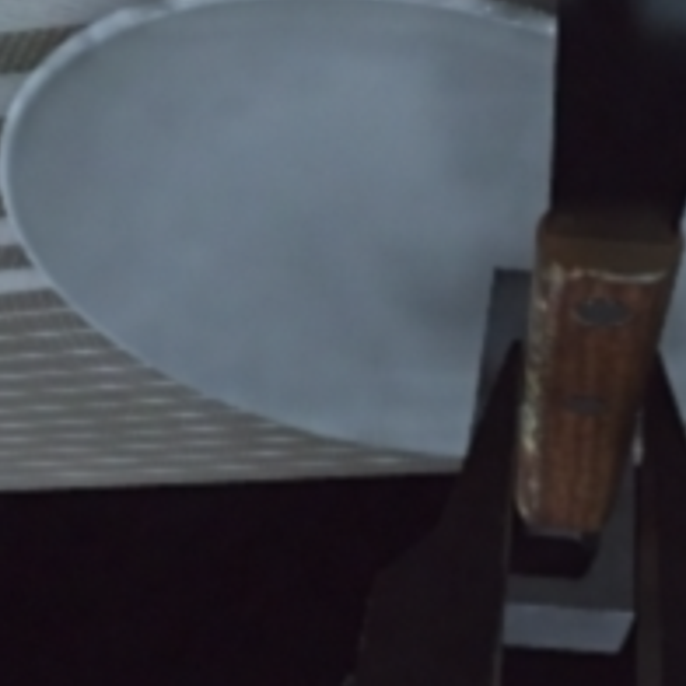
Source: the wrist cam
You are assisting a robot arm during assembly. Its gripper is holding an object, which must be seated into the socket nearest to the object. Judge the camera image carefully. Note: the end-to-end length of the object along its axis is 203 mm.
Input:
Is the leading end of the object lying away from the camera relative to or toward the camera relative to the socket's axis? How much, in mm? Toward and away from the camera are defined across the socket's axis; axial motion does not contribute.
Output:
0.3 mm toward
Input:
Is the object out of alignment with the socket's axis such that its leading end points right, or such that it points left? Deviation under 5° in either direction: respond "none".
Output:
none
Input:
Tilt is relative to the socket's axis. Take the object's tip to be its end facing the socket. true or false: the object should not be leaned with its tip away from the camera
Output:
true
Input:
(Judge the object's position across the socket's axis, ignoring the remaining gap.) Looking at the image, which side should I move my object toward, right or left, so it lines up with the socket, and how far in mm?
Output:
Left, 3.4 mm
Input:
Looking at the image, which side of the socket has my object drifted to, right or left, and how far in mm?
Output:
Right, 3.4 mm
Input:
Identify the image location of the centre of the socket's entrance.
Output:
(544, 534)
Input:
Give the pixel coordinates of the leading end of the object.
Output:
(565, 499)
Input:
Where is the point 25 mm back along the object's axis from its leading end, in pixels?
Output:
(573, 458)
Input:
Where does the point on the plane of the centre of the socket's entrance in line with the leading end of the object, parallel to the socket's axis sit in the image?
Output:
(559, 537)
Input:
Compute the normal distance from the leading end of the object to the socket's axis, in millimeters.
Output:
3.4
